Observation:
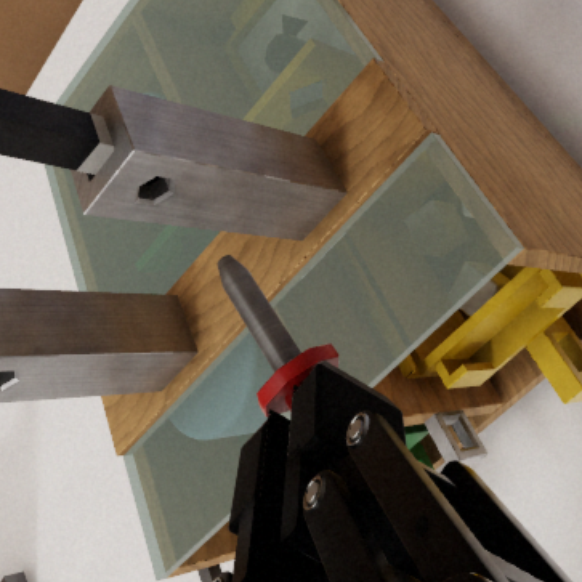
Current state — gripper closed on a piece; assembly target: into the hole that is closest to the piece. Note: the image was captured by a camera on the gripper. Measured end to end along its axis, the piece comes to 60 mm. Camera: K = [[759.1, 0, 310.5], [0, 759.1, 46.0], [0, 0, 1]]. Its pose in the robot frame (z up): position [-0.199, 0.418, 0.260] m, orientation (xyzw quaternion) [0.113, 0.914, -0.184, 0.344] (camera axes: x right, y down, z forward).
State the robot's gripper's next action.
Tilt the piece's rear end 8° left and 4° towards the camera, pivoting on its leading end. Move the piece 8 mm left and 3 mm towards the camera. Then guide it straight in.

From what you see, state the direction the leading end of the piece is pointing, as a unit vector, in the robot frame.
[0.53, -0.84, 0.14]

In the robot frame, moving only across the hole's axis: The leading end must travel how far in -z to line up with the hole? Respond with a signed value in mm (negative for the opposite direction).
-7

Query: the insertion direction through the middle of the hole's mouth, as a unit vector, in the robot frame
[0.48, -0.88, 0.00]

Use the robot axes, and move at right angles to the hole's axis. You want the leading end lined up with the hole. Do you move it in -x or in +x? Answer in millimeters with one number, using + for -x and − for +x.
-3
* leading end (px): (223, 259)
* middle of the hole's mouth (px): (155, 190)
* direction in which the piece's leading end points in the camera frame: [-0.55, -0.62, 0.56]
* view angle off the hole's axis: 54°
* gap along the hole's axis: 20 mm
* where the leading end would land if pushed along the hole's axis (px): (191, 184)
